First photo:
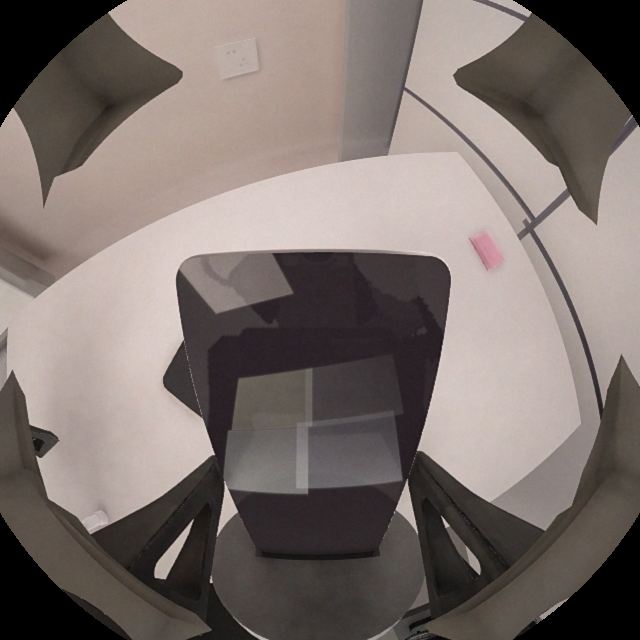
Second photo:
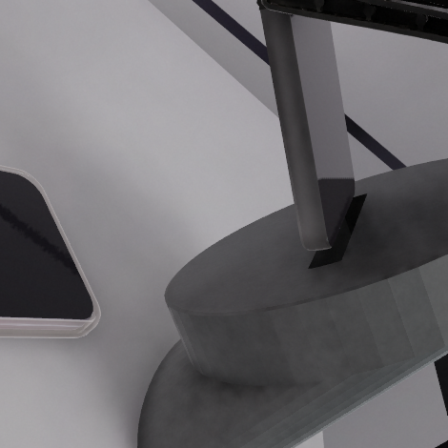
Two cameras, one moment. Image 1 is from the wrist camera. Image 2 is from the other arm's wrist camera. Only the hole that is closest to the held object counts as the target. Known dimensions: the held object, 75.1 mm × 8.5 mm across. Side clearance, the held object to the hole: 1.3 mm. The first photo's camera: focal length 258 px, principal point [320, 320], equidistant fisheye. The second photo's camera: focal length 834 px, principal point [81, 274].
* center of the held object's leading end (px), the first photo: [317, 549]
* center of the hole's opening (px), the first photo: [317, 553]
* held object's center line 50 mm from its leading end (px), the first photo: [316, 514]
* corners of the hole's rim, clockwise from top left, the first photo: [257, 543], [377, 543], [380, 556], [254, 556]
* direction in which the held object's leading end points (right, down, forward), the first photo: [0.00, 0.95, 0.31]
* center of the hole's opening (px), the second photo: [340, 227]
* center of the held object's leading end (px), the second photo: [332, 221]
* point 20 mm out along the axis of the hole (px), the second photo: [321, 175]
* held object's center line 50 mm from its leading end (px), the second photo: [309, 82]
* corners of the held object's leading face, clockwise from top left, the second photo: [333, 196], [355, 193], [331, 252], [304, 255]
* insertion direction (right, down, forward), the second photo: [0.39, 0.90, 0.20]
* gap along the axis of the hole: 3.0 mm
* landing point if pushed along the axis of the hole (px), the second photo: [335, 229]
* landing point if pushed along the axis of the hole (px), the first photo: [317, 551]
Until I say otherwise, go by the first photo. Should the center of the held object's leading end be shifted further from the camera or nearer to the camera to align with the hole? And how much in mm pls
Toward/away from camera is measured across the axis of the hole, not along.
nearer, 1.9 mm
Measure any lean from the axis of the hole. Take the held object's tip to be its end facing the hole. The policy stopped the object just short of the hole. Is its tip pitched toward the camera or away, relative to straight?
Its tip is pitched away from the camera.
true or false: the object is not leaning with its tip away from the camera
false
